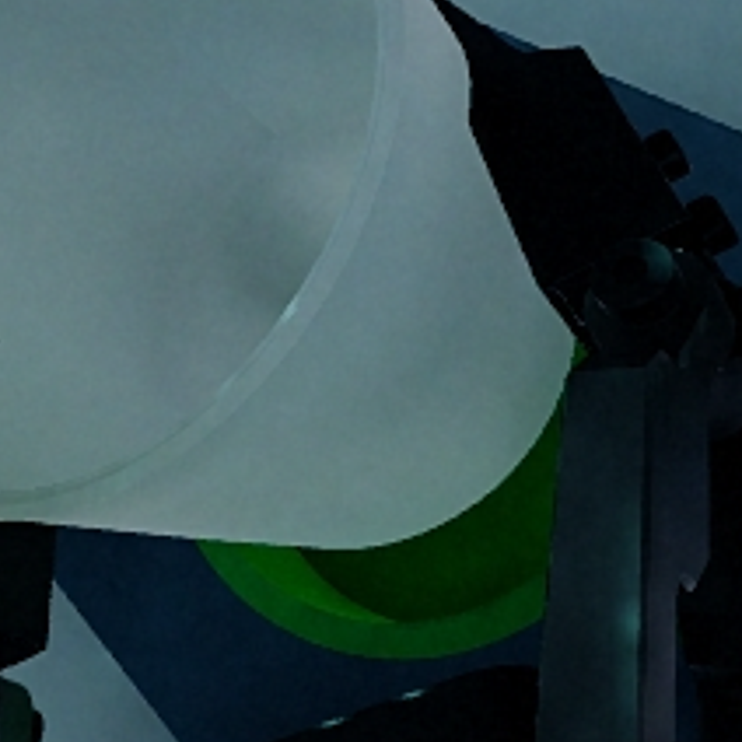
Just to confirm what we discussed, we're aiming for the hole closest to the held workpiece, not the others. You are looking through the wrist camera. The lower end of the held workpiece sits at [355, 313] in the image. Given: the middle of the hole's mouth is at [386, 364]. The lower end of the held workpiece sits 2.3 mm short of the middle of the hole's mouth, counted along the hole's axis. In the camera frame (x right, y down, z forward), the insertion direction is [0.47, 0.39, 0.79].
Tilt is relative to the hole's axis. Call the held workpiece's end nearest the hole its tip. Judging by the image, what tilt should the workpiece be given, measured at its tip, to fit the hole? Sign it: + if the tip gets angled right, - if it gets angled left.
-2°
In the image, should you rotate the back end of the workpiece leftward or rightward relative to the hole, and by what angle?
Rightward, 2°
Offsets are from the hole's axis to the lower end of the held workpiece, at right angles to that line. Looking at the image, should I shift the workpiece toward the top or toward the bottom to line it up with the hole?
Shift it toward the bottom of the image.
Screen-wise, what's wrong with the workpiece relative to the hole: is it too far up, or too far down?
It's too far up on the screen.
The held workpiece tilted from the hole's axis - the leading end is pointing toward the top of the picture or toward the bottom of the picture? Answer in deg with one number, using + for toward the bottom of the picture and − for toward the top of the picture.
-2
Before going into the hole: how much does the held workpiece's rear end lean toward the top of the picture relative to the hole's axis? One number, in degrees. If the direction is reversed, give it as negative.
-2
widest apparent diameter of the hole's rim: 483 px
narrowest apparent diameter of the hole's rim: 444 px
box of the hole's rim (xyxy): [183, 149, 638, 622]
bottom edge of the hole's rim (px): [401, 622]
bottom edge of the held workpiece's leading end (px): [370, 544]
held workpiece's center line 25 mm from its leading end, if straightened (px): [290, 262]
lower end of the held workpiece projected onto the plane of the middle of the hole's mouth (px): [360, 317]
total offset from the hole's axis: 10 mm
